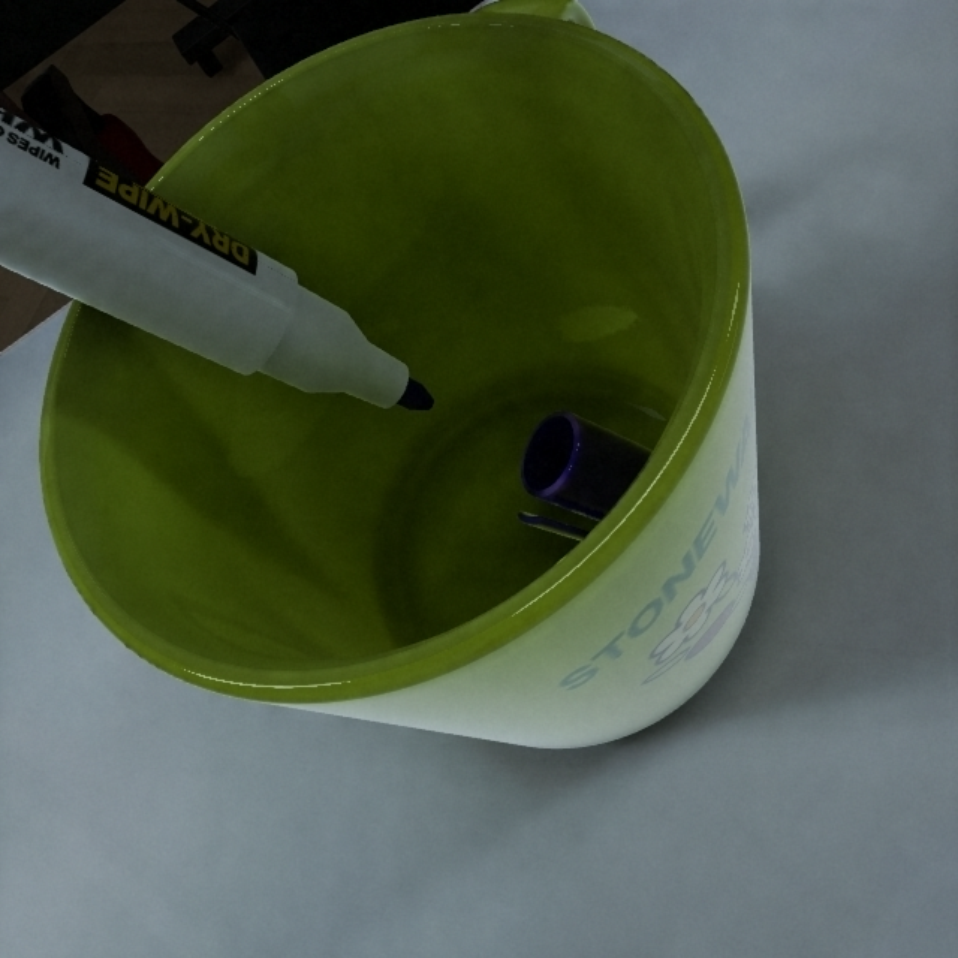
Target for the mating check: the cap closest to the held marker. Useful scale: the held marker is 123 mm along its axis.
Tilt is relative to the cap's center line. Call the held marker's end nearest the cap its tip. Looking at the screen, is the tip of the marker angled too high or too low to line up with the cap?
Too low
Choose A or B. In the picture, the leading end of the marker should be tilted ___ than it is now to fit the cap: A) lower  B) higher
B
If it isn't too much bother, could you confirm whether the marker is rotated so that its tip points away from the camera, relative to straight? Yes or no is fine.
Yes
